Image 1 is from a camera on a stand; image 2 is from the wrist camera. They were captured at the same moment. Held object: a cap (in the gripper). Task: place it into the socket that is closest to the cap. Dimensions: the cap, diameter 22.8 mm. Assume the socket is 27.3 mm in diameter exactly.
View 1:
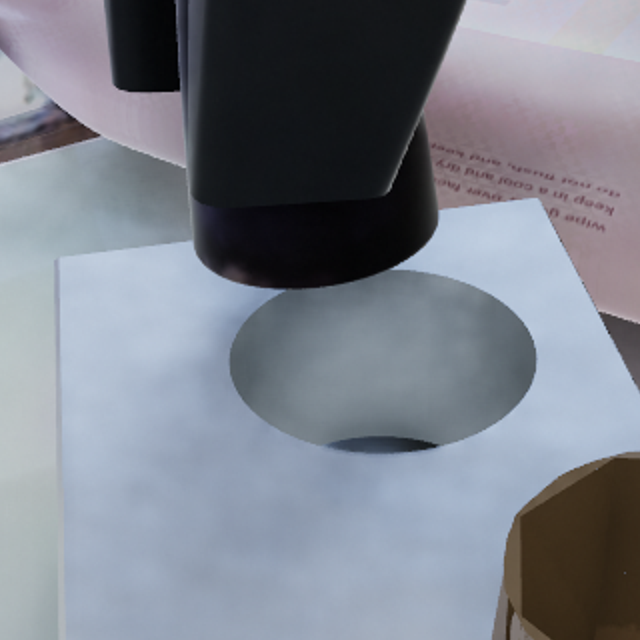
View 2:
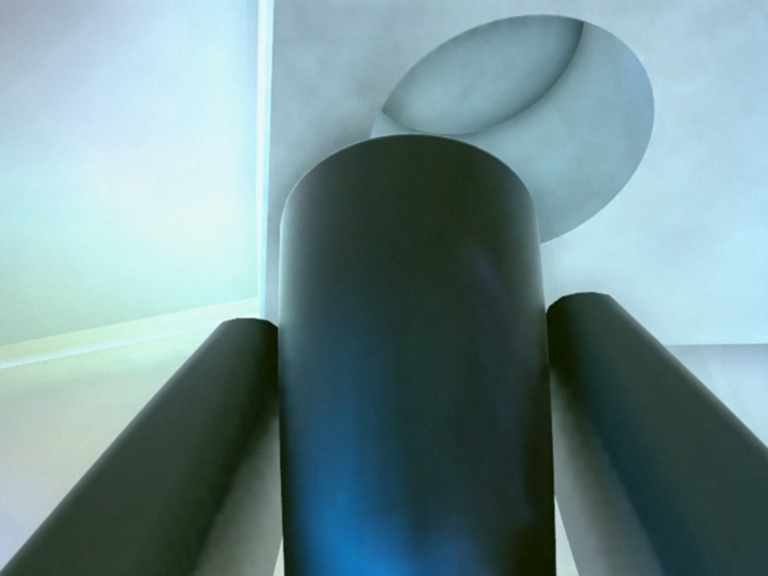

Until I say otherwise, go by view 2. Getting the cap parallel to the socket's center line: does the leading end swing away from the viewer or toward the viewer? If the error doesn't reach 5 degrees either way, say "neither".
neither
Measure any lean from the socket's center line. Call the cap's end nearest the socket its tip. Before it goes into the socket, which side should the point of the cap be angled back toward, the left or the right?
It should be angled back toward the left.
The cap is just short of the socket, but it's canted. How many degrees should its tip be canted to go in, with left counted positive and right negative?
+7°
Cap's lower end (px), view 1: (314, 232)
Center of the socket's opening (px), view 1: (379, 354)
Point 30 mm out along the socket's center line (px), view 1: (376, 54)
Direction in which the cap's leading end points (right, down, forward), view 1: [0.20, 0.84, 0.50]
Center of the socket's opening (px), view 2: (511, 149)
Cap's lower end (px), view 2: (408, 231)
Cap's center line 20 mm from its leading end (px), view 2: (414, 423)
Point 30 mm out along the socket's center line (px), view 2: (611, 411)
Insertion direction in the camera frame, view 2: [-0.12, -0.72, 0.68]
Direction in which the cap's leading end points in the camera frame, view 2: [0.00, -0.75, 0.66]
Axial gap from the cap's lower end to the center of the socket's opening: 7 mm
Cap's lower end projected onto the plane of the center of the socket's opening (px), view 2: (397, 181)
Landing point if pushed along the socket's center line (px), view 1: (317, 294)
